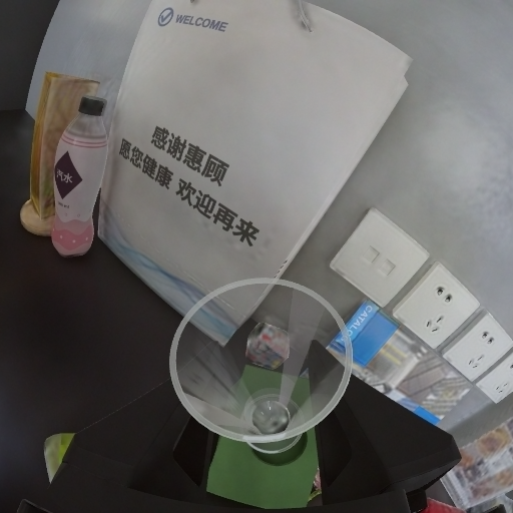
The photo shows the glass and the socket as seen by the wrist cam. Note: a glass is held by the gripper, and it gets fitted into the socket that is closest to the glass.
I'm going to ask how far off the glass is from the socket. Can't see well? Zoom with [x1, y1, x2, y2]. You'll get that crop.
[210, 310, 380, 480]
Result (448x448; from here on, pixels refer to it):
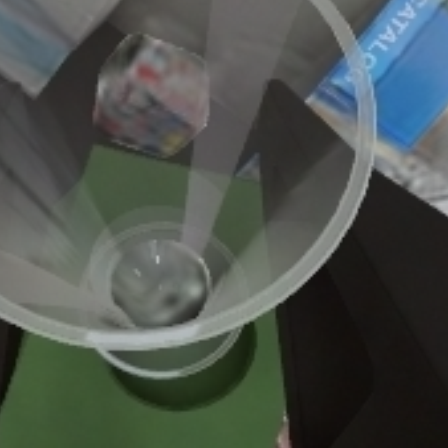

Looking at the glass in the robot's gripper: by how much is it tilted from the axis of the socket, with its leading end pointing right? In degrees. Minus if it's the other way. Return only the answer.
1

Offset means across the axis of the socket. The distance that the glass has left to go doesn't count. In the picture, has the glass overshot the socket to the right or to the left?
It has overshot to the left.

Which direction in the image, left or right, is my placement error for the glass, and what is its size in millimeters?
Left, 5 mm

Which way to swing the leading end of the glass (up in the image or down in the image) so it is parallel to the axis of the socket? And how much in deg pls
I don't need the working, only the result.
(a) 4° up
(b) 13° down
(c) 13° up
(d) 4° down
a

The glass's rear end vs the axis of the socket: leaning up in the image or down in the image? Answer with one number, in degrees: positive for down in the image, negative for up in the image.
-4

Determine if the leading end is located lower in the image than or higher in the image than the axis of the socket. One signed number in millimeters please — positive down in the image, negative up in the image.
-12

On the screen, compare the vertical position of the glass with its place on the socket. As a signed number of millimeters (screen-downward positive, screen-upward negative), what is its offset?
-12 mm

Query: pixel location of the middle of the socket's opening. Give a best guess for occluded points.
[178, 340]

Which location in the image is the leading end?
[162, 299]

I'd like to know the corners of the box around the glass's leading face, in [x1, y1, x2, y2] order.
[78, 223, 248, 378]

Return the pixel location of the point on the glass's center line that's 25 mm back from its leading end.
[160, 286]

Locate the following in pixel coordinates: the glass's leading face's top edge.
[161, 223]

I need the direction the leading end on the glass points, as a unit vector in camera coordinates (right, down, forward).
[0.08, 0.72, 0.69]

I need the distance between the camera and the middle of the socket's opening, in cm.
23.2 cm

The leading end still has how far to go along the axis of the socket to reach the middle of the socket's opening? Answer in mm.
Can't tell exactly from nearly end-on: probably 22 to 46 mm. A side view would help.

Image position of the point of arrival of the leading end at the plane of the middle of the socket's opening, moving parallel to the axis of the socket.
[163, 305]

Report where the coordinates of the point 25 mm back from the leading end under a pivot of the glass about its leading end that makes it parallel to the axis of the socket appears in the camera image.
[162, 293]

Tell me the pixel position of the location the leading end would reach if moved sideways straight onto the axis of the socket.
[181, 340]
